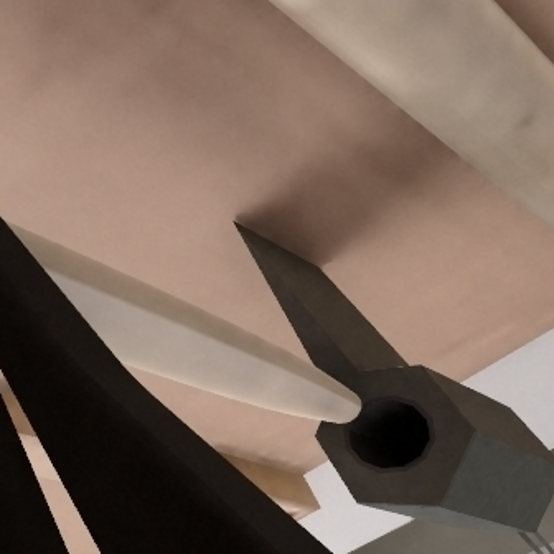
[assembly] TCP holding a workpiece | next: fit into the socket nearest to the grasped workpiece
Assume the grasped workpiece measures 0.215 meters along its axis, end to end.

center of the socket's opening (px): (387, 433)
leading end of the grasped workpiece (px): (346, 408)
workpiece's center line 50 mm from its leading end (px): (167, 338)
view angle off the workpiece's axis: 33°
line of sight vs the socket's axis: 27°
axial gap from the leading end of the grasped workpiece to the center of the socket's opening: 2.9 mm
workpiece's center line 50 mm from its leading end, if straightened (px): (179, 346)
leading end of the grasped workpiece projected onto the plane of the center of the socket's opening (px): (354, 411)
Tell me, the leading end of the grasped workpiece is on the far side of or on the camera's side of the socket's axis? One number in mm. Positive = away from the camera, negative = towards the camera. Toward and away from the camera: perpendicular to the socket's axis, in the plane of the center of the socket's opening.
7.0
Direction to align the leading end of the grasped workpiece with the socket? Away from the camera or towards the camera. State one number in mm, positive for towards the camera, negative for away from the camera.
7.0
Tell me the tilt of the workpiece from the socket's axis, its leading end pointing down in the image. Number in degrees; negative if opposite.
1
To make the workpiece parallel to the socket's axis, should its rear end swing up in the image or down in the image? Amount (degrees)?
down, 1°
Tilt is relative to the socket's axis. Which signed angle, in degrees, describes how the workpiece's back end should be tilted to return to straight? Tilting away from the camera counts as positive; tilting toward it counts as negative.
-3°
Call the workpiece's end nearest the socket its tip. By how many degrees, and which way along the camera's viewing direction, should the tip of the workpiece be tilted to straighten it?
3° away from the camera
